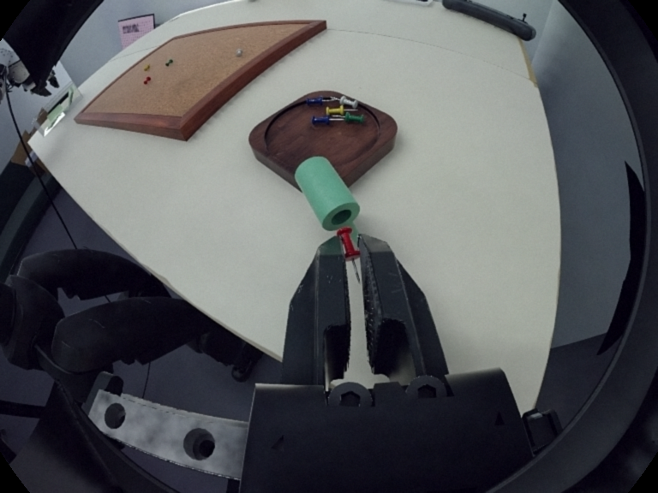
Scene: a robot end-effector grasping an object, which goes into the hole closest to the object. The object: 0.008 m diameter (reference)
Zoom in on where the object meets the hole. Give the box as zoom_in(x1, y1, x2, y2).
zoom_in(310, 200, 420, 310)
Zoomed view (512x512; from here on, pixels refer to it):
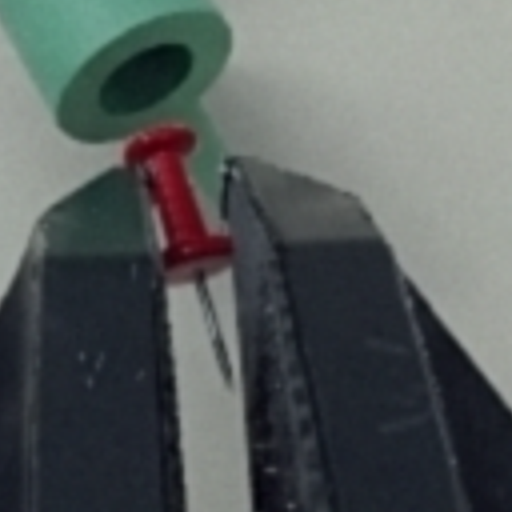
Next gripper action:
Tilt the object's rear end 13 degrees to the right and 3 degrees toward the viewer, pivoting on its leading end. Move the object 1.9 mm to the right and 1.6 mm toward the viewer. Then push it straight in.
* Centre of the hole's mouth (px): [146, 79]
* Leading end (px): [156, 138]
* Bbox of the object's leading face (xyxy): [118, 118, 195, 157]
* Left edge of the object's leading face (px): [119, 151]
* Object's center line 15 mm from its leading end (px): [204, 295]
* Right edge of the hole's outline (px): [192, 51]
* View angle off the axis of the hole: 60 degrees
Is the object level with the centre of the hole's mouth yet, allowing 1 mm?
No
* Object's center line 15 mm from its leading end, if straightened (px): [239, 276]
